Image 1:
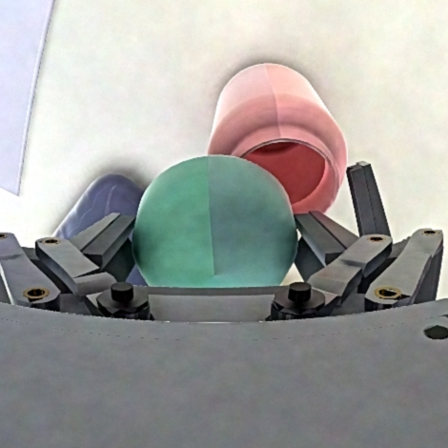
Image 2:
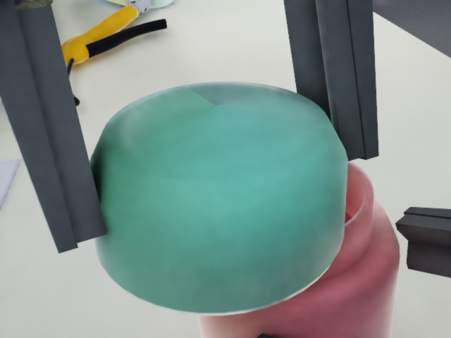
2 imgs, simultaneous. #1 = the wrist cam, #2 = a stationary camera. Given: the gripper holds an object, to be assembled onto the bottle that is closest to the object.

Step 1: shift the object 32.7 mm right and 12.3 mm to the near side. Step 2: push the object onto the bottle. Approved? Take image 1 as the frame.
No. Tilt the object's back end 4° left, pivoting on its leading end. Then make that move, and push it straight on.
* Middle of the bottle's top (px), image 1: (281, 188)
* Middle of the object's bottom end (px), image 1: (214, 219)
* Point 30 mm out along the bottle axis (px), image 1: (287, 223)
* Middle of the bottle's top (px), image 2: (290, 191)
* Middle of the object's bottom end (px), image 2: (220, 228)
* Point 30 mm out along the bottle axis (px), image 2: (287, 115)
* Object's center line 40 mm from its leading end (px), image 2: (216, 108)
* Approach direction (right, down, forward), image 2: [0.09, 0.82, 0.56]
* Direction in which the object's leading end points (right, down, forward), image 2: [0.02, 0.85, 0.53]
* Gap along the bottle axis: 7.7 mm
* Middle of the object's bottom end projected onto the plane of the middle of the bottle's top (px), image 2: (223, 247)
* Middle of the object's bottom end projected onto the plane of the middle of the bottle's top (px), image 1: (215, 210)
